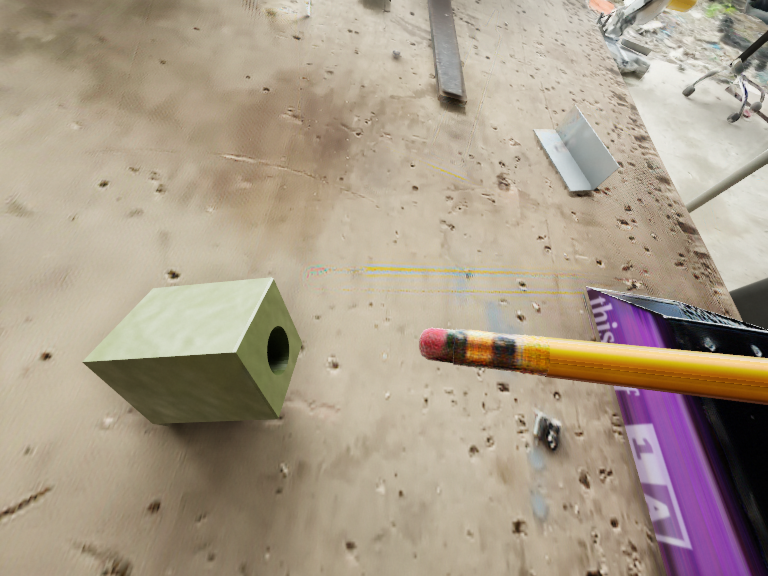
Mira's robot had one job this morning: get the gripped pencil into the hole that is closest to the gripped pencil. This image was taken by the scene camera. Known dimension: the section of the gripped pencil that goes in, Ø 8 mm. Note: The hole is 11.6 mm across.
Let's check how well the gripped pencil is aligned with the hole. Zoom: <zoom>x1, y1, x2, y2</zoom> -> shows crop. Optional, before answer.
<zoom>100, 146, 530, 576</zoom>
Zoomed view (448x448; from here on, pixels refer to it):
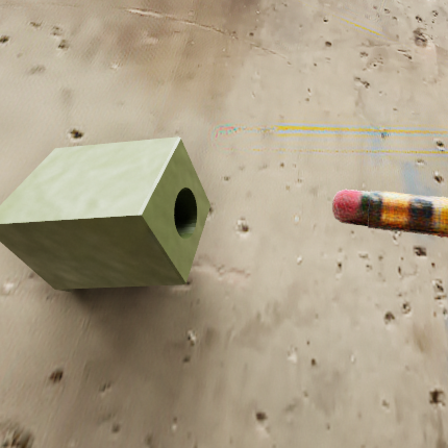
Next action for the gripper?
Tilt the gripped pencil's back end 10° toward the top of the picture and 7° away from the viewer, pivoting on its leading end. Then guide it straight in.
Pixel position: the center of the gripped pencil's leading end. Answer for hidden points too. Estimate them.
[332, 204]
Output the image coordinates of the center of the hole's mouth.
[186, 212]
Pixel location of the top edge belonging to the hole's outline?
[186, 187]
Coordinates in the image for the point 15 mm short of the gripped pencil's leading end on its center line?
[405, 212]
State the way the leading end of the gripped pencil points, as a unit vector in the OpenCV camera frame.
[-0.96, -0.06, 0.26]
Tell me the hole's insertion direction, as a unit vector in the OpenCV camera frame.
[-0.99, 0.08, 0.12]
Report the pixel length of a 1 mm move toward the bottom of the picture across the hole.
4.4
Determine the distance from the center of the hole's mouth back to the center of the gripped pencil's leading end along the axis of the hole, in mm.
33.5 mm
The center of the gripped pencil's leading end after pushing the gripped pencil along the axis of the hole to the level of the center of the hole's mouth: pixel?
[185, 214]
